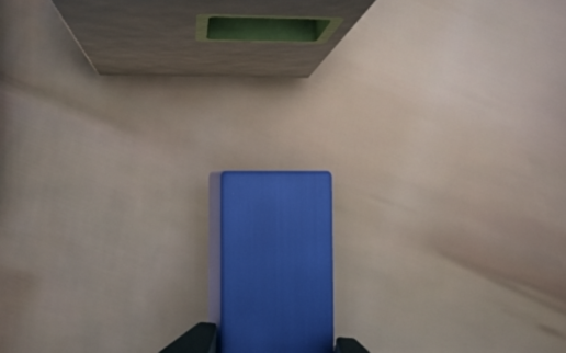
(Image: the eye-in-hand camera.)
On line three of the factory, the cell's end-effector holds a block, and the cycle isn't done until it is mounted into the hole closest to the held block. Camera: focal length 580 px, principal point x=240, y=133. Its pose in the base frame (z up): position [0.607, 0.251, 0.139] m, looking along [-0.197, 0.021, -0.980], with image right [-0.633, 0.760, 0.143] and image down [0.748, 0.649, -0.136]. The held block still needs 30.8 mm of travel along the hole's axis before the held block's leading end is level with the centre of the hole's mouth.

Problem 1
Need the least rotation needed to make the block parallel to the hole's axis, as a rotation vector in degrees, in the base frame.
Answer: [3, -3, 0]
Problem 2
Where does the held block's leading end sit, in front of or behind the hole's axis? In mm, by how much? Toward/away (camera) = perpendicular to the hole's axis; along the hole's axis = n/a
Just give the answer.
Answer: 6.7 mm behind
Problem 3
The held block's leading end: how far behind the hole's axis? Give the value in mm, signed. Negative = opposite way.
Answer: 6.7
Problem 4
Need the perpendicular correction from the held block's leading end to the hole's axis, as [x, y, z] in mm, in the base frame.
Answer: [1.0, -1.2, 6.5]
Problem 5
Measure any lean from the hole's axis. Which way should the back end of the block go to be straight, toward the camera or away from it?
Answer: Toward the camera, by 4°.
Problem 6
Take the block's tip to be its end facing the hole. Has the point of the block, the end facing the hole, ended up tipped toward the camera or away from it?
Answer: Toward the camera
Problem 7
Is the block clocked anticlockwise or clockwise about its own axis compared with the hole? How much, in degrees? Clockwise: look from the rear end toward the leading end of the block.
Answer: 10° clockwise
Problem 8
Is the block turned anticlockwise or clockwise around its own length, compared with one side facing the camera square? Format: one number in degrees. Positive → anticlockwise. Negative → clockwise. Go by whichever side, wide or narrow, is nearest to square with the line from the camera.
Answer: -17
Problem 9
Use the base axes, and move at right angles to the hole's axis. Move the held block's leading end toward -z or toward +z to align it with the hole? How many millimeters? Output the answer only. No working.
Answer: 6.5 mm +z
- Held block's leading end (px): x=268, y=170
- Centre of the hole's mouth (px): x=266, y=29
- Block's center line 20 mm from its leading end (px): x=269, y=259
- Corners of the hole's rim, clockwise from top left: x=208, y=16, x=332, y=19, x=315, y=41, x=206, y=39
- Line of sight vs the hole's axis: 72°
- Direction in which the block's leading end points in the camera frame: [0.00, -1.00, 0.07]
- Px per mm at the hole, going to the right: 4.5
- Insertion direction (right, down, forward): [-0.01, -0.99, 0.14]
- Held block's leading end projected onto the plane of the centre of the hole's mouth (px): x=267, y=38
